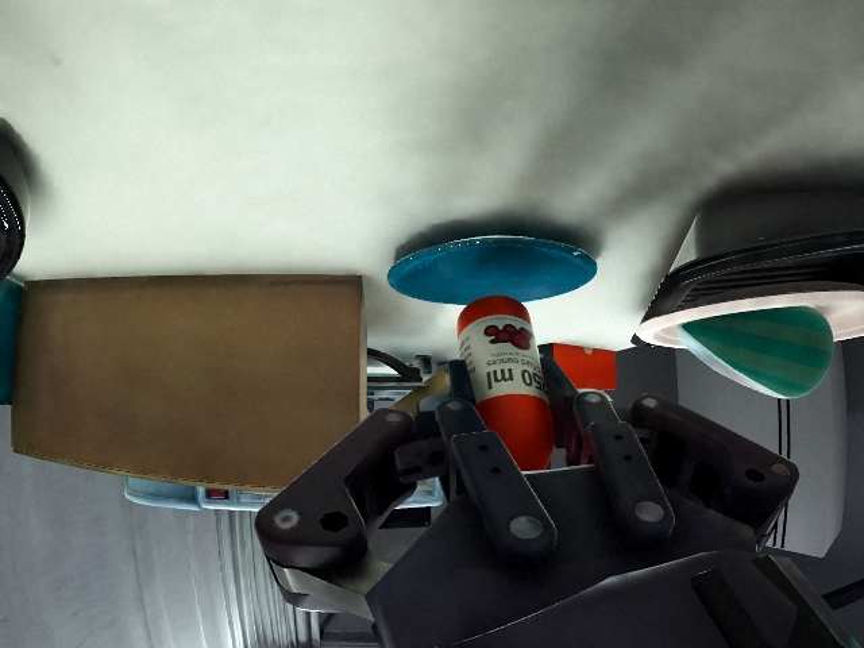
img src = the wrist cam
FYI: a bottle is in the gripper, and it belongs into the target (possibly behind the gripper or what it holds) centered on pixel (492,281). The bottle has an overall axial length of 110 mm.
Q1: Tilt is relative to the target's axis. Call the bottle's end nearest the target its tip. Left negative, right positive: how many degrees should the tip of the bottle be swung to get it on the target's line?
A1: 5°
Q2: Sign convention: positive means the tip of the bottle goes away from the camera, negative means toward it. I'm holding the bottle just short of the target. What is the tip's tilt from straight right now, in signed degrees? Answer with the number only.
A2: 32
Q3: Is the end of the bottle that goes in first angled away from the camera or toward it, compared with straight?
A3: away
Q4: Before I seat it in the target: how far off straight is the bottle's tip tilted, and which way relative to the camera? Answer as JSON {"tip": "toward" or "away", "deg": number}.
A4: {"tip": "away", "deg": 32}
